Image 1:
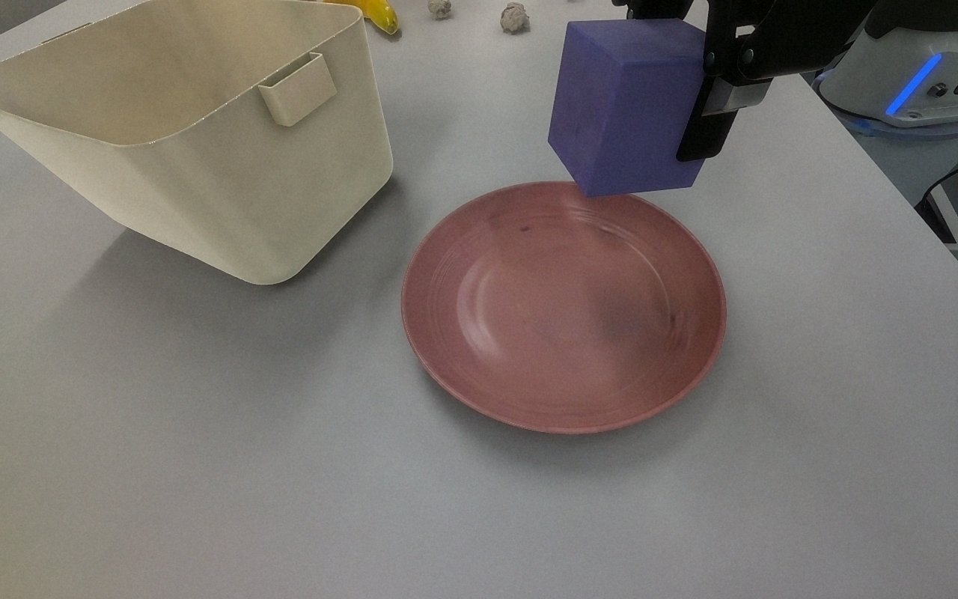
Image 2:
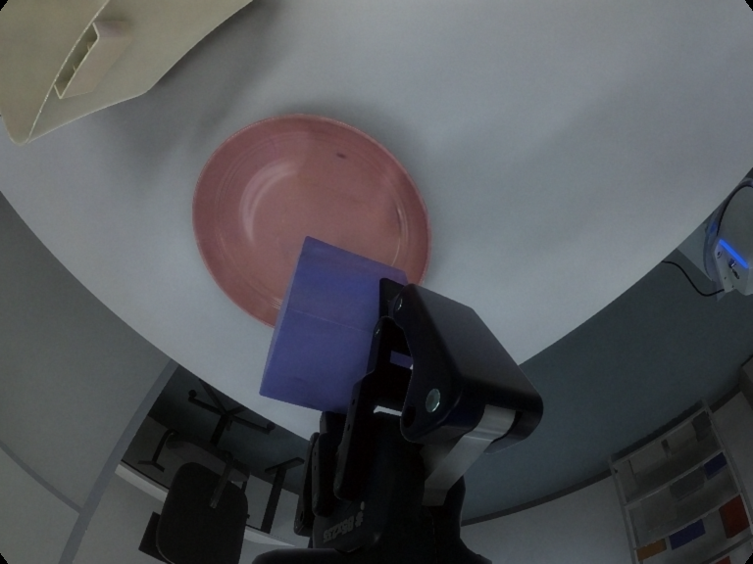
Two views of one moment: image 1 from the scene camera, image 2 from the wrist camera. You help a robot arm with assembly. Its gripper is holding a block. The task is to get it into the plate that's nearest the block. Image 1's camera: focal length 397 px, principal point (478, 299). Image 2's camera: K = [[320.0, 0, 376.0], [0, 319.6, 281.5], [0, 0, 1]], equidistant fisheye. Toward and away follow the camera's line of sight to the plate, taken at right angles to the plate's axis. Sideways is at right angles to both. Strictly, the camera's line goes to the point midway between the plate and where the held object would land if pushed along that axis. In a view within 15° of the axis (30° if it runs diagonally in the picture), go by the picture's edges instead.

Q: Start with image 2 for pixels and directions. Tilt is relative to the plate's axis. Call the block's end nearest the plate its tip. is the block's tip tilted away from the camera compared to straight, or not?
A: yes
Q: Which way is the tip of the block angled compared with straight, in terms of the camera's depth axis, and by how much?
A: Away from the camera, 4°
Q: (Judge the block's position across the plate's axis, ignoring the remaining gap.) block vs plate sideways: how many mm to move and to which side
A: 36.8 mm, left
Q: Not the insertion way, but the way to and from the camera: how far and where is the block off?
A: 21.5 mm too close to the camera
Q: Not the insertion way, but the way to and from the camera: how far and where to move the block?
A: 21.5 mm farther from the camera
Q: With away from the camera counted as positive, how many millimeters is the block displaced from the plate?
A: -21.5 mm
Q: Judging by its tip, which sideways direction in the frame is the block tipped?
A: Left
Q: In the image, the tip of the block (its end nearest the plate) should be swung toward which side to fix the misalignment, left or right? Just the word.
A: right
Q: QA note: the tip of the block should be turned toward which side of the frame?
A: Right
